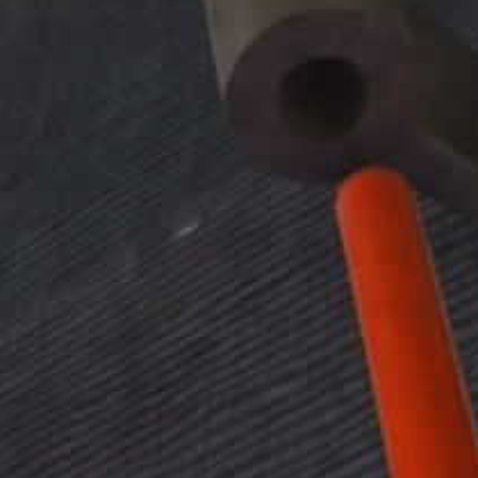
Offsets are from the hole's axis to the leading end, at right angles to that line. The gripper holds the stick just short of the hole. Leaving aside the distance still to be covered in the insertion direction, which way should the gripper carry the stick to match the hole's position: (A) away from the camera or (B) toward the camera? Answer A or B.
B
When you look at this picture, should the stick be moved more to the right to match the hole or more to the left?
left
